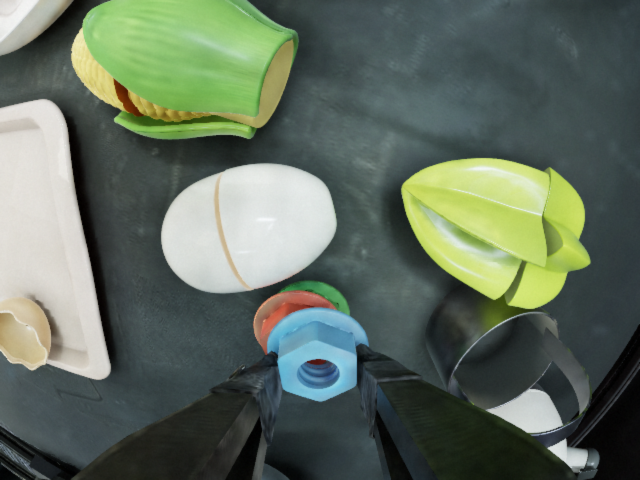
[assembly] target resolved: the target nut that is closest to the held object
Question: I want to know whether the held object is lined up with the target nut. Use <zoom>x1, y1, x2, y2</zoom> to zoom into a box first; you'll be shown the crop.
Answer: <zoom>220, 260, 390, 430</zoom>
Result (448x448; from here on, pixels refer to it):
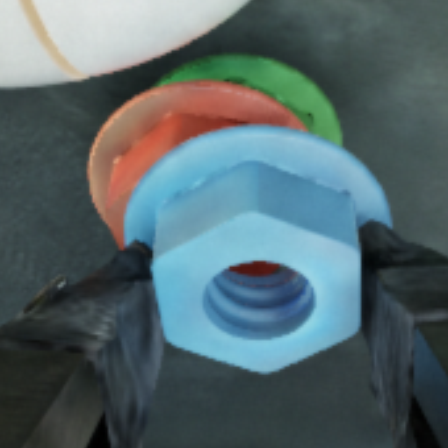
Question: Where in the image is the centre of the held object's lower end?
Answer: [257, 232]
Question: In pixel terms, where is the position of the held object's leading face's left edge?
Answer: [125, 228]
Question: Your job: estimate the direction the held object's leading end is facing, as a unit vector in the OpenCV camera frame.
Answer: [-0.02, -0.33, 0.94]
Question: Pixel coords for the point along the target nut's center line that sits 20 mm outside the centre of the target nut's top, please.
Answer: [197, 344]
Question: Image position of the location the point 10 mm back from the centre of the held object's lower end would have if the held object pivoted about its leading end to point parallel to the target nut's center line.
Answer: [259, 285]
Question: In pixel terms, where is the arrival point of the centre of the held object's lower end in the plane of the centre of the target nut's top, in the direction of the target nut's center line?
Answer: [257, 220]
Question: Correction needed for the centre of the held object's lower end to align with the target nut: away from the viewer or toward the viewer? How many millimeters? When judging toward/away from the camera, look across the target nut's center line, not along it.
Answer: Away, 2.9 mm
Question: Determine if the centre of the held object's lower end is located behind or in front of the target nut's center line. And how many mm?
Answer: In front, 2.9 mm
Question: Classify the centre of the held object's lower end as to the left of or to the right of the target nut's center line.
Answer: Right
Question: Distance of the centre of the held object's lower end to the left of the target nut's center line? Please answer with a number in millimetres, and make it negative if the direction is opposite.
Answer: -7.1
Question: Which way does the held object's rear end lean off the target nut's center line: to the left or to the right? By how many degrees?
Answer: 0°
